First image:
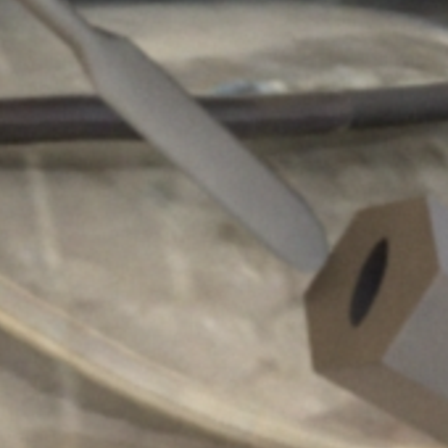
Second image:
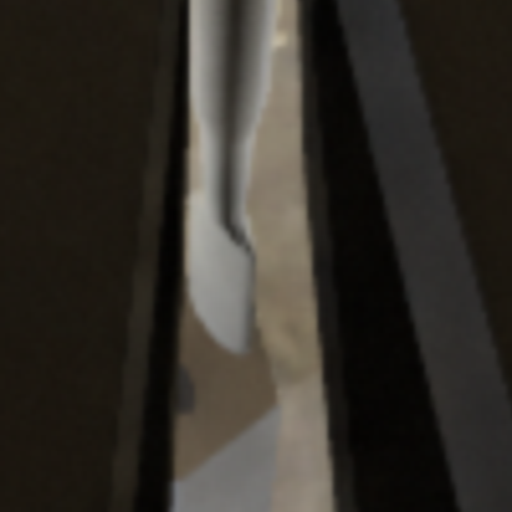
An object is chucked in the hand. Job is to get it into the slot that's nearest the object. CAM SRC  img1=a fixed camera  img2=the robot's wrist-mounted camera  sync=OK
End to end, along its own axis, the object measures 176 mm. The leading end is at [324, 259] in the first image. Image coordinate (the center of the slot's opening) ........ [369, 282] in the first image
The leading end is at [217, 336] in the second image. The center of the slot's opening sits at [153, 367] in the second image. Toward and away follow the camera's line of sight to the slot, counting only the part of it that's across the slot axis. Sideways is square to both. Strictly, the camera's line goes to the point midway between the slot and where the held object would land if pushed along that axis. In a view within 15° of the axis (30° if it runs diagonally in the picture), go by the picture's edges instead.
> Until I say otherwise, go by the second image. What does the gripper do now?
Swing the object's back end 10° away from the viewer, pivoting on its leading end. Move the object 4.4 mm to the left and 1.7 mm toward the viewer. Then push it straight in.
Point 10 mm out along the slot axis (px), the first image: [286, 232]
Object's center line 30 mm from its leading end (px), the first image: [101, 55]
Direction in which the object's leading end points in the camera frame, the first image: [0.59, 0.51, 0.62]
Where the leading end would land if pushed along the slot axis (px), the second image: [217, 349]
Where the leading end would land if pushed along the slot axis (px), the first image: [342, 270]
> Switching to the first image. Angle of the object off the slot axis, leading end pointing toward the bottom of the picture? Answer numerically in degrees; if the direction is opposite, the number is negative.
9
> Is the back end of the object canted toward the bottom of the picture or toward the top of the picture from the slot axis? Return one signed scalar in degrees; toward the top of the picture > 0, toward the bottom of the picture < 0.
9
